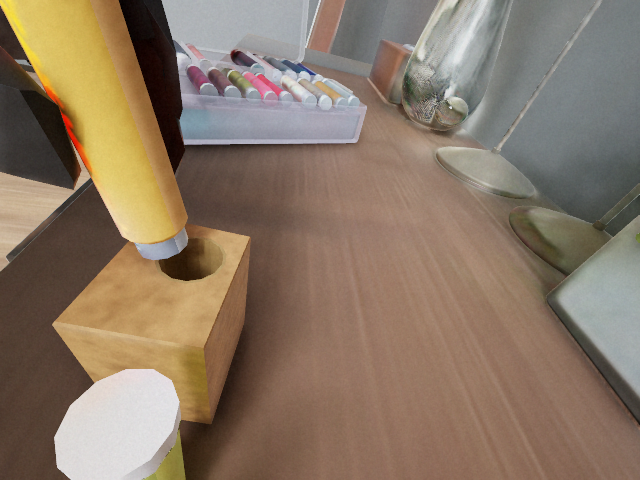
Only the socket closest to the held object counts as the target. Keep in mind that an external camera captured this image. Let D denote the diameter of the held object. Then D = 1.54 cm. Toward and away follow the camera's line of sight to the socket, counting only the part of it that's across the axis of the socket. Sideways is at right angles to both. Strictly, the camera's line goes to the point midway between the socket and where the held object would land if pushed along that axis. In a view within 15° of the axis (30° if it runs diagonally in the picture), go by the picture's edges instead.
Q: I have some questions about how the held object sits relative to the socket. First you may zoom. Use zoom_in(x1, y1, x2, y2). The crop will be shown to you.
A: zoom_in(0, 0, 360, 360)
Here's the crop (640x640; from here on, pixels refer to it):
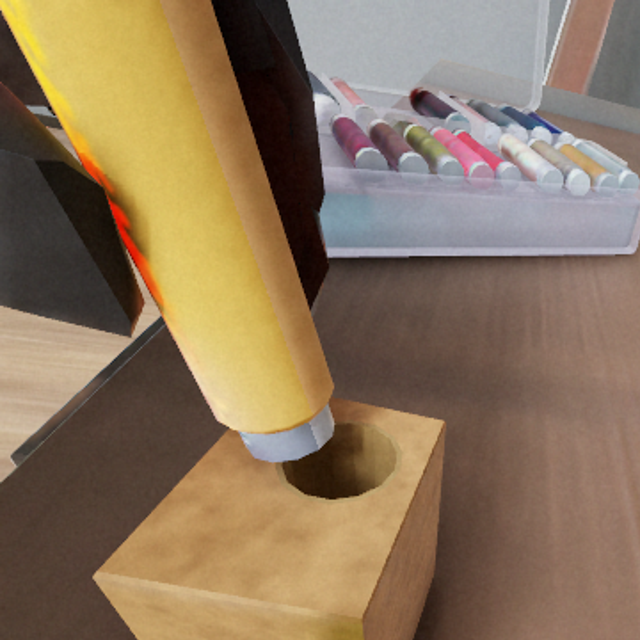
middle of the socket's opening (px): x=341, y=458
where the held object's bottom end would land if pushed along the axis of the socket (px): x=293, y=442

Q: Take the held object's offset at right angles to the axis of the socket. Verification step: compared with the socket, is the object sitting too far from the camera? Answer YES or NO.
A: YES

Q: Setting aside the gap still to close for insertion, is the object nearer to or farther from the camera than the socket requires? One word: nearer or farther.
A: farther

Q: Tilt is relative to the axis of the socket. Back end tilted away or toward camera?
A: away
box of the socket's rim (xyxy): [282, 423, 396, 499]
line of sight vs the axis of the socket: 44°
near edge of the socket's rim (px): x=349, y=498
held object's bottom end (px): x=292, y=435
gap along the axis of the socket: 1.6 mm
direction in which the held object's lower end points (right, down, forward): [-0.03, 0.77, 0.63]
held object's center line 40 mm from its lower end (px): x=165, y=130

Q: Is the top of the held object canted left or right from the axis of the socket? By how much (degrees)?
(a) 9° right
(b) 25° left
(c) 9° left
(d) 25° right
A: c

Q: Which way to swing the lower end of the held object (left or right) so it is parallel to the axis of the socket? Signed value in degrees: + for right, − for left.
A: -9
